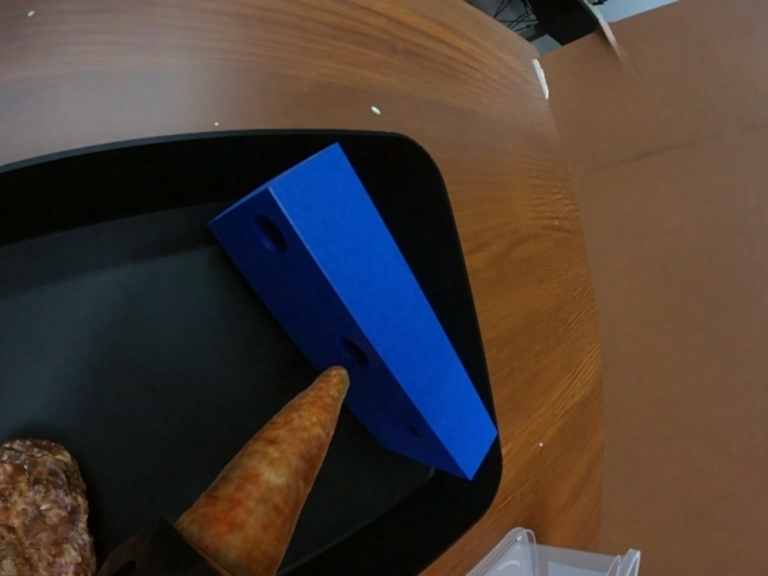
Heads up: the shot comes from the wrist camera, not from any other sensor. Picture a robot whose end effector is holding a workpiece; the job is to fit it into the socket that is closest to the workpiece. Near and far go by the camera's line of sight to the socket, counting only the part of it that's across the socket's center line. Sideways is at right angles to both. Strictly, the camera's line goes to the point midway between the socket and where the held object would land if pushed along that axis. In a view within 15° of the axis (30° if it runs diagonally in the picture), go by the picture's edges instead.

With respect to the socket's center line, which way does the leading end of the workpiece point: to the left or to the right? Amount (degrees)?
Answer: 6° left
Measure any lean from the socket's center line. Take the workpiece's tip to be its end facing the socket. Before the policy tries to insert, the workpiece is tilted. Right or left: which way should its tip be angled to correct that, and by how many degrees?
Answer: Right, 6 degrees
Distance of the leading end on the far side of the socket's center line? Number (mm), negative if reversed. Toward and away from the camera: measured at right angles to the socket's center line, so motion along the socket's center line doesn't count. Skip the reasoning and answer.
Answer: 6.9
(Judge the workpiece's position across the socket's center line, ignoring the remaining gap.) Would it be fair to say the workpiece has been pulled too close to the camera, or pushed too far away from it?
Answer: pushed
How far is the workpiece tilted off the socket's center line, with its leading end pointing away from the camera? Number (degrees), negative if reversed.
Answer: 27
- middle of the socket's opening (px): (351, 352)
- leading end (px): (341, 369)
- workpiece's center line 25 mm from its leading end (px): (308, 422)
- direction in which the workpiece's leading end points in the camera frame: [0.29, -0.43, 0.86]
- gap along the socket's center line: 4.3 mm
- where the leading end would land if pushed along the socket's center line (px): (349, 360)
